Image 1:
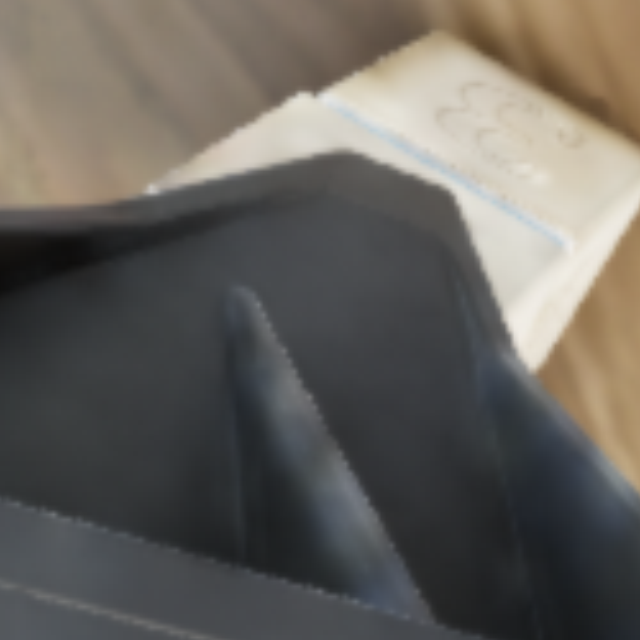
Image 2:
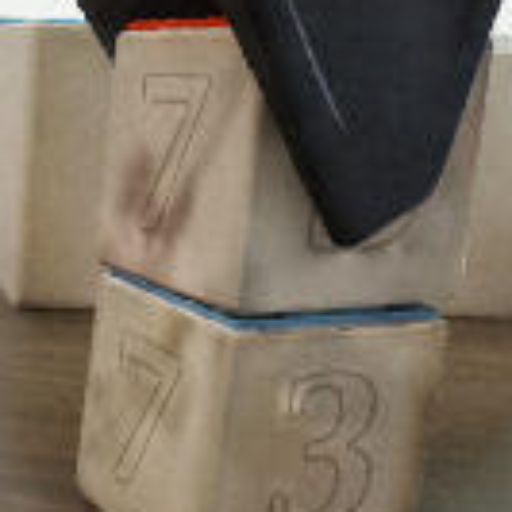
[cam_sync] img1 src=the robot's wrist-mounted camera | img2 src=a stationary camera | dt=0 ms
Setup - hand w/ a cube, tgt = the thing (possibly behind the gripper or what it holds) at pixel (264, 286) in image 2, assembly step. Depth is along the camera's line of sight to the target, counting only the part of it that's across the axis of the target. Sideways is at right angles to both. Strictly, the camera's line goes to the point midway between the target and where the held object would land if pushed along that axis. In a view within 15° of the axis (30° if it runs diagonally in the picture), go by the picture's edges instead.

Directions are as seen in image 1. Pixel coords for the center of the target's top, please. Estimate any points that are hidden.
(382, 286)
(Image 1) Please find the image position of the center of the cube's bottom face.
(378, 285)
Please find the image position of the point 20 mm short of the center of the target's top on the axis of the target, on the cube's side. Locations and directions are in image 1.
(294, 369)
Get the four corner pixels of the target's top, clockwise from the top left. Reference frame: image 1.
(320, 93), (566, 247), (440, 466), (217, 320)
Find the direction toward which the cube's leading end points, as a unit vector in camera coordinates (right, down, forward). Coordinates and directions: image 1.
[0.39, -0.44, 0.81]
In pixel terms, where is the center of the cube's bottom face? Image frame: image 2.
(267, 282)
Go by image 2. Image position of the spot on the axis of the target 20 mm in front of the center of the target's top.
(280, 114)
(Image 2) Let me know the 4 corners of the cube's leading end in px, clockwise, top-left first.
(92, 265), (293, 255), (466, 301), (233, 317)
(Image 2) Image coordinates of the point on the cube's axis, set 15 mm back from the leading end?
(276, 153)
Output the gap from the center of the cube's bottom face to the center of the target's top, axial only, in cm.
0.1 cm
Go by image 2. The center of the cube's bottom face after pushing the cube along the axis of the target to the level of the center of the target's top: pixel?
(267, 286)
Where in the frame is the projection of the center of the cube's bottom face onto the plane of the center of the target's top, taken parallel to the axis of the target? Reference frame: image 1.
(381, 283)
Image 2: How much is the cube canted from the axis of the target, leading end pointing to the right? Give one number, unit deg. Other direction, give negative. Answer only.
+1
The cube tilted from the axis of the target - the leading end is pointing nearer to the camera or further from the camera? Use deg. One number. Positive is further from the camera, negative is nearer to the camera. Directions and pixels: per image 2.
0
